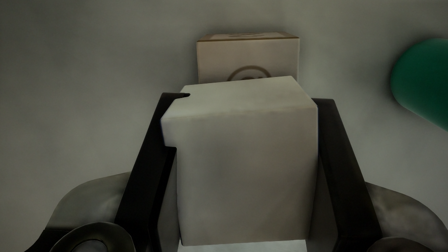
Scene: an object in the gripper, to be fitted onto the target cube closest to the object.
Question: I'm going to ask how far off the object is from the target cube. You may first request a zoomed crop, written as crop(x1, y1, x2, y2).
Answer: crop(130, 0, 360, 230)
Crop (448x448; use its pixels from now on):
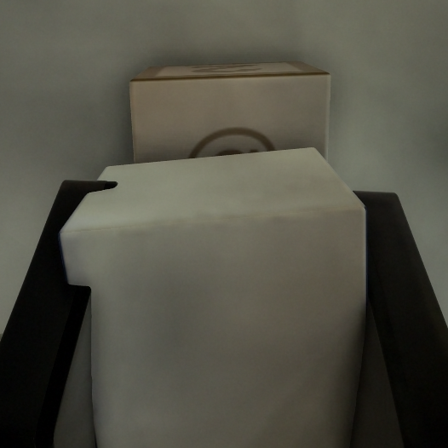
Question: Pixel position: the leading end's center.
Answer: [217, 255]
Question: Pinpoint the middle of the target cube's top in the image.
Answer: [230, 175]
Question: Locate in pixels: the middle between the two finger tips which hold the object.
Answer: [222, 245]
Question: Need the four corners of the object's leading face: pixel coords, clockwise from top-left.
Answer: [103, 165], [316, 145], [322, 337], [131, 351]
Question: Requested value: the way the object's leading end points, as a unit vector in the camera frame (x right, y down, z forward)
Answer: [0.04, -0.33, 0.94]
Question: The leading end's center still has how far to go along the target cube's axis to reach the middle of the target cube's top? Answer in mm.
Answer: Can't tell exactly from nearly end-on: probably 2 to 13 mm. A side view would settle it.
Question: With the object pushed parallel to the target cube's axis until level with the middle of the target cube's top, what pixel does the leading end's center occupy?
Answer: [217, 237]
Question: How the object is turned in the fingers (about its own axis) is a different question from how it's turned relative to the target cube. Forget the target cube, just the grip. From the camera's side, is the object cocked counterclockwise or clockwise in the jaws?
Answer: counterclockwise
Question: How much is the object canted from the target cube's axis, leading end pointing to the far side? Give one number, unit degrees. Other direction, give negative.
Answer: 0.1
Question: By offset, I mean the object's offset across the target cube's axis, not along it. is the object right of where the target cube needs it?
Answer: no
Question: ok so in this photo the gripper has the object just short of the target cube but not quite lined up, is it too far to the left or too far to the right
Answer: too far to the left
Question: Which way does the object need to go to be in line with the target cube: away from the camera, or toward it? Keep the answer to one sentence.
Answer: It needs to go toward the camera.
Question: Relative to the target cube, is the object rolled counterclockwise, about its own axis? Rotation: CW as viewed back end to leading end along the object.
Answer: yes
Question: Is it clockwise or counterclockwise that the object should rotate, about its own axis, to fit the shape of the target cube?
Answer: clockwise
